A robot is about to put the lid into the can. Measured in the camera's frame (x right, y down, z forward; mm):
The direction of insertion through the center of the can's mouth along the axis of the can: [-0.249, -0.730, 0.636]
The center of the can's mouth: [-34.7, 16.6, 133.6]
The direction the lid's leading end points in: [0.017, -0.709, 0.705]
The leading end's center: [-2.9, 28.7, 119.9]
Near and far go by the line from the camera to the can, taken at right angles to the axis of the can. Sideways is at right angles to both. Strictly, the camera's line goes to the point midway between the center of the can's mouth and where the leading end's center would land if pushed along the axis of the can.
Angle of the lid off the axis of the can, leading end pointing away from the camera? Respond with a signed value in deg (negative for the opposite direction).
4

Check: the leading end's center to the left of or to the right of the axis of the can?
Right

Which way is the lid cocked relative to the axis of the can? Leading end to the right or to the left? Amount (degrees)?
Right, 15°

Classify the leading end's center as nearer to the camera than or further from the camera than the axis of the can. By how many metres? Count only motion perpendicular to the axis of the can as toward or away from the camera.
Nearer, 0.0028 m
